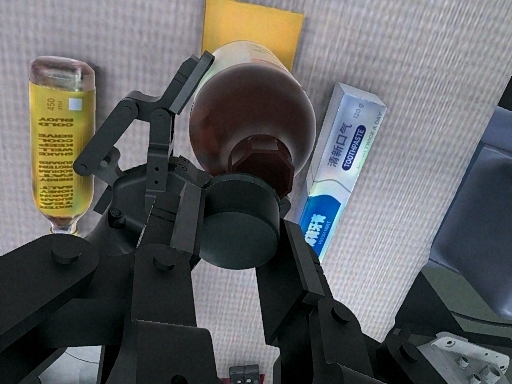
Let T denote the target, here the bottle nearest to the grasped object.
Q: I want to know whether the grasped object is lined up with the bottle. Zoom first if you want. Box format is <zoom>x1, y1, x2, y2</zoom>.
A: <zoom>140, 130, 320, 310</zoom>
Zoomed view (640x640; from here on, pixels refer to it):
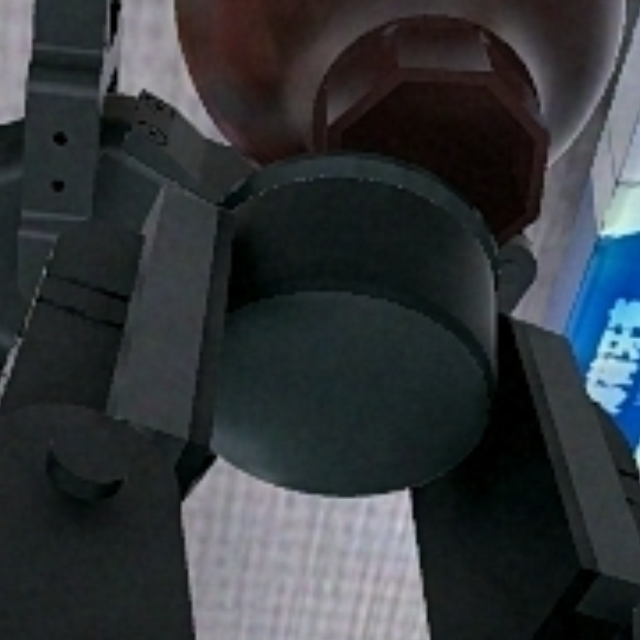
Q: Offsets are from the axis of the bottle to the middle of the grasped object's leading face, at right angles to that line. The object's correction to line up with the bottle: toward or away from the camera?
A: Toward
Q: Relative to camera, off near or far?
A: Far
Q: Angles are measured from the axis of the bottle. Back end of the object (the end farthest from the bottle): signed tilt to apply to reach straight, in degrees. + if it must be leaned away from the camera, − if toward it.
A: -12°
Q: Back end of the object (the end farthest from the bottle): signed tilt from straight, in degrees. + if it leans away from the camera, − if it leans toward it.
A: 12°
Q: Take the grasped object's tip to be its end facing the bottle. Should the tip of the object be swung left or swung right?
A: It should be swung left.
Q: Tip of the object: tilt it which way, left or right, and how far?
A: 8° to the left
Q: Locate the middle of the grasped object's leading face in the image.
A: (349, 269)
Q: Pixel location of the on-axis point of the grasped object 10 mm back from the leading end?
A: (341, 342)
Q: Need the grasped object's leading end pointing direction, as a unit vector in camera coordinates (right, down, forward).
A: [0.04, -0.65, 0.75]
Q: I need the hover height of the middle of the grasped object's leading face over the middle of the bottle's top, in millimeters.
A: 5.1
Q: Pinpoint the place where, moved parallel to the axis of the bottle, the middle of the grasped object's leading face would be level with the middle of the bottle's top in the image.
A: (347, 244)
